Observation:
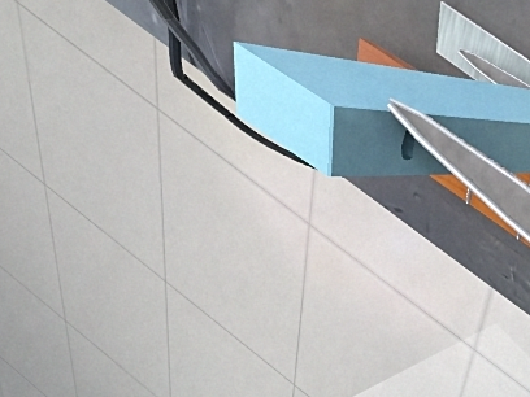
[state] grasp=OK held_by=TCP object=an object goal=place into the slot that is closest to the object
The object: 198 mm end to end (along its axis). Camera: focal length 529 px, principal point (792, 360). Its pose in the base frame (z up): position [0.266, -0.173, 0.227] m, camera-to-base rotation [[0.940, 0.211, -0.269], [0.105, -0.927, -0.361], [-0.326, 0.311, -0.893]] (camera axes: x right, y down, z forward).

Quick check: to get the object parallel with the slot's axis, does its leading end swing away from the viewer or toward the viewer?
toward

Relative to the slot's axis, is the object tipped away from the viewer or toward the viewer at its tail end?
toward

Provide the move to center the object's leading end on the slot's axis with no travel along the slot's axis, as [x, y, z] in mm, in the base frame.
[-3.4, -8.7, -5.7]

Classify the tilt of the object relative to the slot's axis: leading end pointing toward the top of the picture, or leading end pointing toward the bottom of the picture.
up

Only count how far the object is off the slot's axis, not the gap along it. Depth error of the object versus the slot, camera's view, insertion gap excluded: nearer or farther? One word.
nearer

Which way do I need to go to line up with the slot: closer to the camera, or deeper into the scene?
Deeper into the scene.

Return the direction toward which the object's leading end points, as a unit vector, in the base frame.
[-0.91, 0.37, -0.17]

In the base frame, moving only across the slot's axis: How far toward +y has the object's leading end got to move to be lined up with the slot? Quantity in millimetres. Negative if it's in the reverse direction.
-9

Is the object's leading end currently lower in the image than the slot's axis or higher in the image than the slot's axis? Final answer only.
higher

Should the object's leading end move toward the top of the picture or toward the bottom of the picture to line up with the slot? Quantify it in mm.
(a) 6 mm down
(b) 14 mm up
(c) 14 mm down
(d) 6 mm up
a

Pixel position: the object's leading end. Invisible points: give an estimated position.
(390, 103)

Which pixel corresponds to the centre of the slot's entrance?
(407, 143)

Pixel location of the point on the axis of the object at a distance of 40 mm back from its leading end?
(502, 194)

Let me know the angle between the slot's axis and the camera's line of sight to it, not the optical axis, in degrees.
43°

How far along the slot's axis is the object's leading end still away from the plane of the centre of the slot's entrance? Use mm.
1 mm

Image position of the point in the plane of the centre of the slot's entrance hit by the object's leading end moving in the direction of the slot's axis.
(388, 101)
